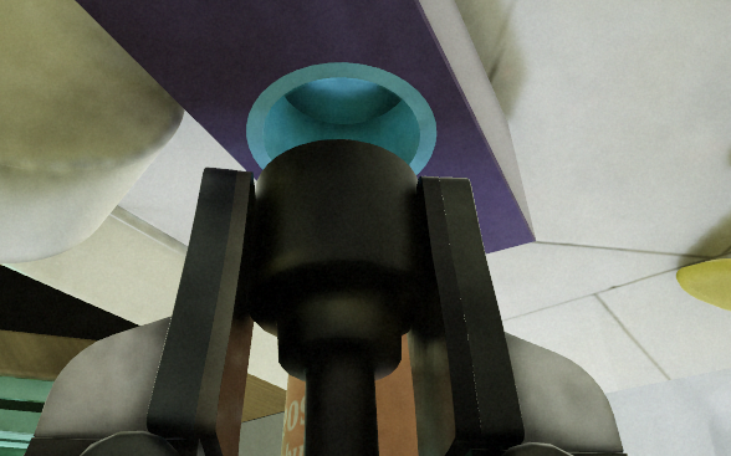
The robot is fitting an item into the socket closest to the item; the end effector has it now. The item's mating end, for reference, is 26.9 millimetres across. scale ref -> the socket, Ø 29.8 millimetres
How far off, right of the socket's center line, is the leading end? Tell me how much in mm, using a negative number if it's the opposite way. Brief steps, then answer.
Leading end at (337, 196), socket at (340, 140)
Gap along the axis ≈ 17.3 mm
Pushed straight in, it lands at (340, 124)
Its miss has a component of 1.1 px left
Scale that way ≈ 5.35 px/mm
Offset = 1.1 / 5.35 = 0.2 mm
Final answer: -0.2
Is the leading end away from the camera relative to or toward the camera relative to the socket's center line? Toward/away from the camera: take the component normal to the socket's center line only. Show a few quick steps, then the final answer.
Leading end at (337, 196), socket at (340, 140)
Gap along the axis ≈ 17.3 mm
Pushed straight in, it lands at (340, 124)
Its miss has a component of 16.7 px toward the camera
Scale that way ≈ 3.93 px/mm
Offset = 16.7 / 3.93 = 4.2 mm
Final answer: Toward
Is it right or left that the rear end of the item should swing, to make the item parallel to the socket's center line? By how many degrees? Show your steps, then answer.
Leading end at (337, 196)
30 mm back along its center line: (334, 372)
If it were straight, that would be at (330, 372)
The difference has a component of 4.3 px right
At about 7.72 px/mm, that's 4.3 / 7.72 = 0.6 mm
Its rear end leans asin(0.6 / 30) = 1° that way, so its leading end points left
Final answer: Left, 1 degree
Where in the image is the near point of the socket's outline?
(343, 76)
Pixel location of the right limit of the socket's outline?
(419, 144)
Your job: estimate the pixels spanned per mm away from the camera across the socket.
3.8
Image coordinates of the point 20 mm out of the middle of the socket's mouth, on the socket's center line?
(337, 224)
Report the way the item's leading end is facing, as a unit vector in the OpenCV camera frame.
[0.01, -0.77, 0.63]
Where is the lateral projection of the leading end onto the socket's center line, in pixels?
(338, 212)
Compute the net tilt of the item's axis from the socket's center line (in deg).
1 degree
